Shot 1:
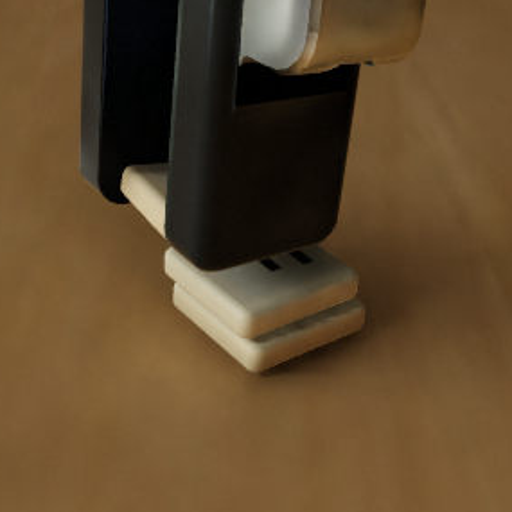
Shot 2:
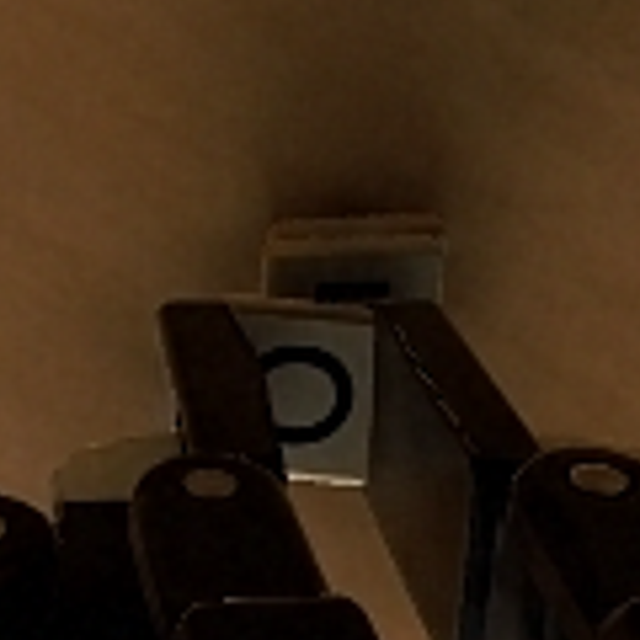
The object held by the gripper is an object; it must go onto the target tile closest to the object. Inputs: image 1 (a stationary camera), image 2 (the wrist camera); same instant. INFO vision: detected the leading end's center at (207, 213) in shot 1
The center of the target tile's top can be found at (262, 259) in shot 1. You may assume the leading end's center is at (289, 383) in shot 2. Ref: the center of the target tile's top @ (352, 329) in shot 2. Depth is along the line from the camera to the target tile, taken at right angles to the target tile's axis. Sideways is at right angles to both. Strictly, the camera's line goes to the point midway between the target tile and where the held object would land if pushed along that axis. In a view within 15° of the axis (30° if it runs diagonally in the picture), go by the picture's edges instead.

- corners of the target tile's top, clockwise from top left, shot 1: (159, 246), (277, 210), (364, 273), (245, 318)
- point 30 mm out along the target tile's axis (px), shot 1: (279, 44)
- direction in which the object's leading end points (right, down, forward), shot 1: [-0.24, 0.90, 0.36]
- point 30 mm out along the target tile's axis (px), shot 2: (433, 479)
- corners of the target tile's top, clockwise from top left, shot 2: (267, 253), (448, 244), (433, 402), (260, 410)
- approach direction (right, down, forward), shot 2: [-0.02, -0.41, 0.91]
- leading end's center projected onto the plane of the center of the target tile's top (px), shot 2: (280, 363)
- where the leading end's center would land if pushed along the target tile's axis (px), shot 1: (205, 241)

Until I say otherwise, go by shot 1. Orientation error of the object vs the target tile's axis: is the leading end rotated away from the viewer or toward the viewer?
toward

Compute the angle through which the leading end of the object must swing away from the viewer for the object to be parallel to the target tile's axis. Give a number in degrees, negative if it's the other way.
+7

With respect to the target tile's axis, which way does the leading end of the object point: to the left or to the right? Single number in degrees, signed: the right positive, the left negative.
-7

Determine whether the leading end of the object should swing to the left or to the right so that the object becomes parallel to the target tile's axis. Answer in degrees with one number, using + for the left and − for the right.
-7

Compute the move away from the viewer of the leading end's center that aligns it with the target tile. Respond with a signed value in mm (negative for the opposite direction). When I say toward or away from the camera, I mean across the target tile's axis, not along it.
-4

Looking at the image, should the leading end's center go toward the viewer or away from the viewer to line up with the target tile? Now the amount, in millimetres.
4 mm toward

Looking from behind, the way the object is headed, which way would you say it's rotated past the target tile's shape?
Clockwise.

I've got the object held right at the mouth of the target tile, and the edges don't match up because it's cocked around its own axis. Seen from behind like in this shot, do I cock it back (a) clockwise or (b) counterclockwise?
b

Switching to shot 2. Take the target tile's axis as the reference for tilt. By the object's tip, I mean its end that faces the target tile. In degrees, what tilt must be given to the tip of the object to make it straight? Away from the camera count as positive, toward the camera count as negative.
-9°

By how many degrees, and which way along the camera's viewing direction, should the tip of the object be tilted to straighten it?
9° toward the camera
